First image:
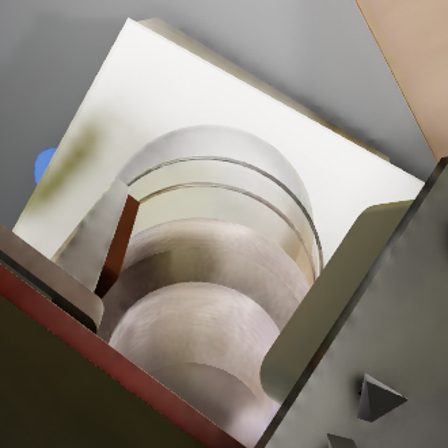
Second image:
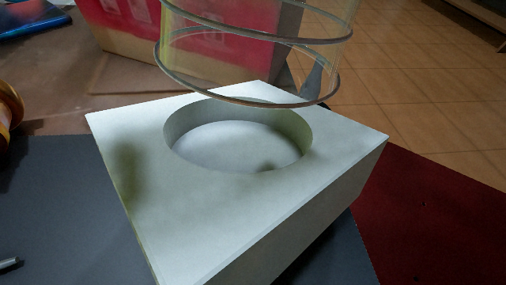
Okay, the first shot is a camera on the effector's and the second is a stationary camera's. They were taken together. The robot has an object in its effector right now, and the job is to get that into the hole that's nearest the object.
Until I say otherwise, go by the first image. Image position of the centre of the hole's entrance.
(207, 231)

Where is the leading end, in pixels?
(205, 268)

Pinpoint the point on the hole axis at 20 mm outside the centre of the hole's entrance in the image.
(215, 248)

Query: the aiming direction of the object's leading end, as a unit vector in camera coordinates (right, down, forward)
[0.05, -0.22, 0.97]

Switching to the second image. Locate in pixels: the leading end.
(251, 60)

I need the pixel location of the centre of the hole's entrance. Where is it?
(240, 124)

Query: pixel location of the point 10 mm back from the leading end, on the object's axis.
(257, 23)

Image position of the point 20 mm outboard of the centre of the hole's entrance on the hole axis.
(242, 69)

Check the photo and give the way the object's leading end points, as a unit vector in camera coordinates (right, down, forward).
[-0.16, 0.73, 0.67]

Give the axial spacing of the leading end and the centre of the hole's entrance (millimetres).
23.6

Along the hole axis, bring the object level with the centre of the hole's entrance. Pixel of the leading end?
(246, 129)

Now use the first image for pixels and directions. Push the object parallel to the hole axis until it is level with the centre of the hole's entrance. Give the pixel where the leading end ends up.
(197, 245)

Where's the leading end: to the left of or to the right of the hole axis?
left

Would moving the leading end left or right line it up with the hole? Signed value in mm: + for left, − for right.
-2.6

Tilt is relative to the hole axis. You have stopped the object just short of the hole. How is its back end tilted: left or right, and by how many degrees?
Left, 6.2°

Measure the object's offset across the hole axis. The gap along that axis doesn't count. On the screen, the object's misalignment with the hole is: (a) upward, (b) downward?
(b) downward

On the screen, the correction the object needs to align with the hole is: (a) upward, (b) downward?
(a) upward

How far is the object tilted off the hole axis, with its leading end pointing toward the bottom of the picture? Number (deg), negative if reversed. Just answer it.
-7.8

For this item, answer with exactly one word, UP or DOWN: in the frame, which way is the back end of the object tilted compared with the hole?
DOWN

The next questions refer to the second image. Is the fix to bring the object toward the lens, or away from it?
Away from the lens, 3.7 mm.

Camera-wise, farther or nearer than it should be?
Nearer
